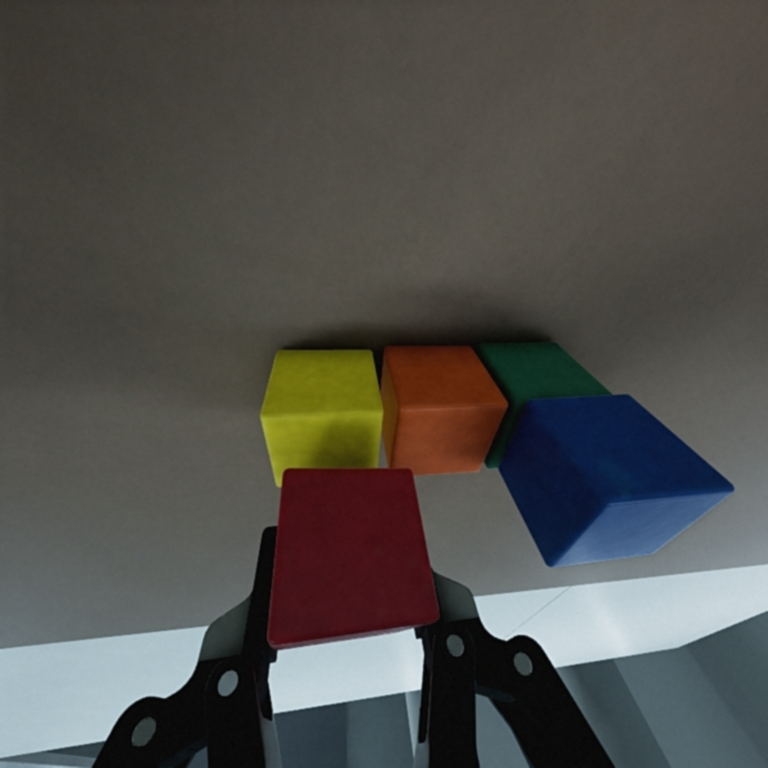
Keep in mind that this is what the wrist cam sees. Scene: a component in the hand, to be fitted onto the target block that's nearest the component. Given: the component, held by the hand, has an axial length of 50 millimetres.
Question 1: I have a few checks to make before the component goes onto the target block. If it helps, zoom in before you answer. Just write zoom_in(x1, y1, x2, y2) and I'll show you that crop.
zoom_in(70, 350, 470, 750)
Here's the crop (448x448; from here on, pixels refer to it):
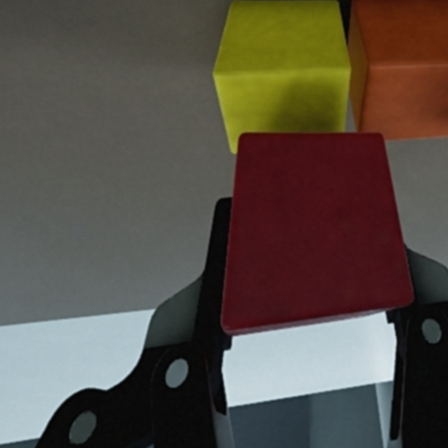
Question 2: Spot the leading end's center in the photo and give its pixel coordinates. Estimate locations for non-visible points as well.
(304, 159)
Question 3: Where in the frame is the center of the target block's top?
(286, 116)
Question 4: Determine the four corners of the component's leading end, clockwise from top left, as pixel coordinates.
(239, 130), (383, 130), (350, 179), (237, 183)
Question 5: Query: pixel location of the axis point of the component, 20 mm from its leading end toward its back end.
(306, 214)
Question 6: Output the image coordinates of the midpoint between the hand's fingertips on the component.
(306, 192)
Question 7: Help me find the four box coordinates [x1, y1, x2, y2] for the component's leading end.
[237, 130, 383, 183]
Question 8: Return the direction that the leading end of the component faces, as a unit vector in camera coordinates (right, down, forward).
[-0.12, -0.76, 0.64]
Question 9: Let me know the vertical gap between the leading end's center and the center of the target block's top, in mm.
14
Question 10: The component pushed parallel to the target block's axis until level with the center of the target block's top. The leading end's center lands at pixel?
(303, 129)
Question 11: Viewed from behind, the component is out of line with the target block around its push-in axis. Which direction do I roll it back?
Counterclockwise
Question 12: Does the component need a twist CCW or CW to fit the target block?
It needs an 8.5° twist CCW.
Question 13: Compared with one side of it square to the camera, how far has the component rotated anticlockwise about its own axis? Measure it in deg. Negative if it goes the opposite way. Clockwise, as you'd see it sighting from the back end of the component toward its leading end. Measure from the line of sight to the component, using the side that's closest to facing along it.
-9.2
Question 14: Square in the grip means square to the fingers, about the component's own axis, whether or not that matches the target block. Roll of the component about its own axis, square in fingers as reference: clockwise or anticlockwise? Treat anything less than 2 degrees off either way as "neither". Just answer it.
clockwise
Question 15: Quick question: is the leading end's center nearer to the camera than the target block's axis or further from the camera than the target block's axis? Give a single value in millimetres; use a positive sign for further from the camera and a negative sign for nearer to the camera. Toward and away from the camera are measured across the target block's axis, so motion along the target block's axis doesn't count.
9
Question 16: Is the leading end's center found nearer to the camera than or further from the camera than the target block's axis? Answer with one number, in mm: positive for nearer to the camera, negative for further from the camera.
-9
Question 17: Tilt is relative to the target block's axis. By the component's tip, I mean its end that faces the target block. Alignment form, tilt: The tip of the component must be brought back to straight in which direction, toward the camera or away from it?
The tip must be brought back 11.0° away from the camera.
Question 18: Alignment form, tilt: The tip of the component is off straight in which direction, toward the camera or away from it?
The tip is off straight by 11.0° toward the camera.
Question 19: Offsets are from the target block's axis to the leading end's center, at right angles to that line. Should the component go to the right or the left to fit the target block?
It should go to the left.
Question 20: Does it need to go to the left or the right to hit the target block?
left
